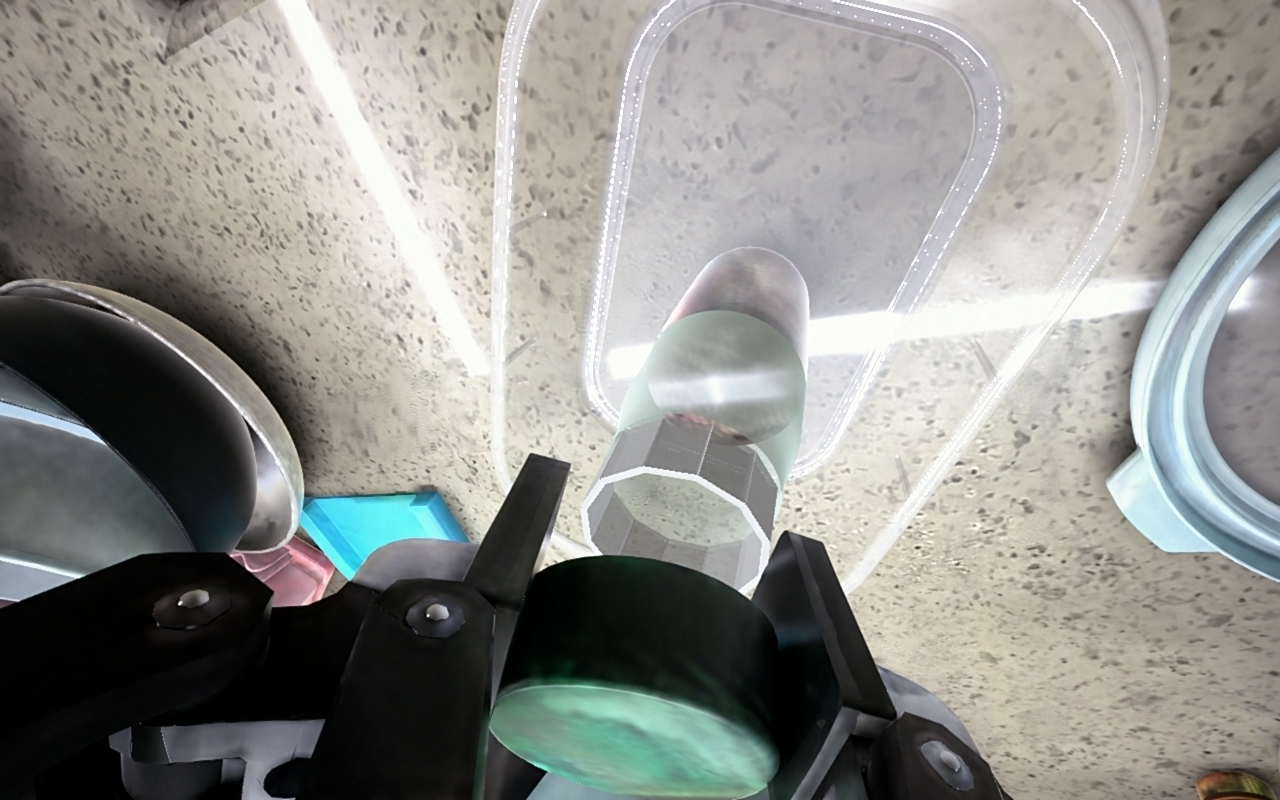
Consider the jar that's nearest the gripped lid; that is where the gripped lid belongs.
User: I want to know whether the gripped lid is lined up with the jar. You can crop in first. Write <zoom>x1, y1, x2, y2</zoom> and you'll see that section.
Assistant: <zoom>320, 270, 850, 800</zoom>
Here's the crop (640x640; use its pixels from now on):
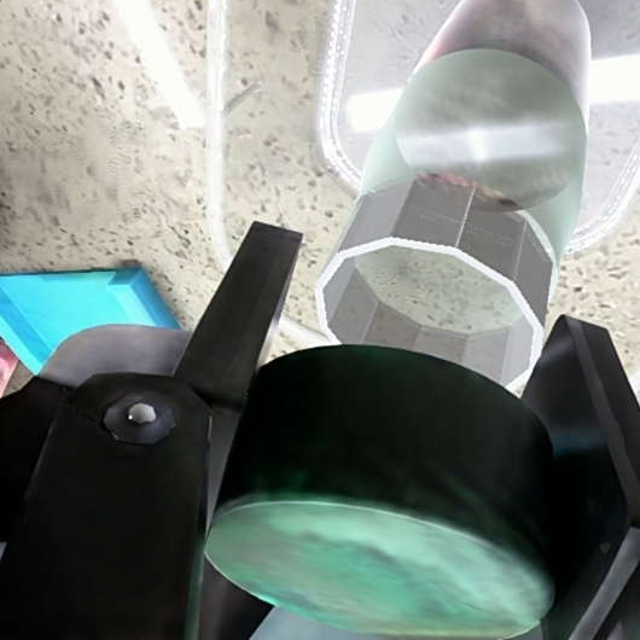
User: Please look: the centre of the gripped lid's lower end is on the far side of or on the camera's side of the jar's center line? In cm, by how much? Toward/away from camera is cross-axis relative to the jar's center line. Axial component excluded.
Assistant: 0.0 cm
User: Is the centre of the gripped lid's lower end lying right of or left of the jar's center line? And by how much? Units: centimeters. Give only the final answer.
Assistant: 0.0 cm
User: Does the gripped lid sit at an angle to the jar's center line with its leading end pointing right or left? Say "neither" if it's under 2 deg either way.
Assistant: left
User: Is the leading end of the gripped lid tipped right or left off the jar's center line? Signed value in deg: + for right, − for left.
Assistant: -8
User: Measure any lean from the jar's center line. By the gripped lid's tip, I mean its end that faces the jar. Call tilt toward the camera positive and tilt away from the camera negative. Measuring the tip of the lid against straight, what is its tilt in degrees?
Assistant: +3°
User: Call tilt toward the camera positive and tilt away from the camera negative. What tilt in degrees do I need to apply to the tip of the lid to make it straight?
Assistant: -3°
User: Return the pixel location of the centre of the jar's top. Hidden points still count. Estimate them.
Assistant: (424, 328)
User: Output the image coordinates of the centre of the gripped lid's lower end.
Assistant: (392, 436)
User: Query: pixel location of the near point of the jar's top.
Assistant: (449, 247)
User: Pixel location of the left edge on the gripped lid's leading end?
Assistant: (236, 401)
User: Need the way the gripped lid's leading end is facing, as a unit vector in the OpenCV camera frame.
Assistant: [0.16, -0.64, 0.75]
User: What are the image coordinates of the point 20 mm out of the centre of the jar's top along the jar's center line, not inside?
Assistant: (387, 444)
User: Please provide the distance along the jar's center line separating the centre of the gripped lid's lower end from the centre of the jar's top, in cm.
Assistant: 1.9
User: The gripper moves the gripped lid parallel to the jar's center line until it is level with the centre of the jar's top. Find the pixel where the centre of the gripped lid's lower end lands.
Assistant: (426, 328)
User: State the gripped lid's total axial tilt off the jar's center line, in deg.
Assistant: 8
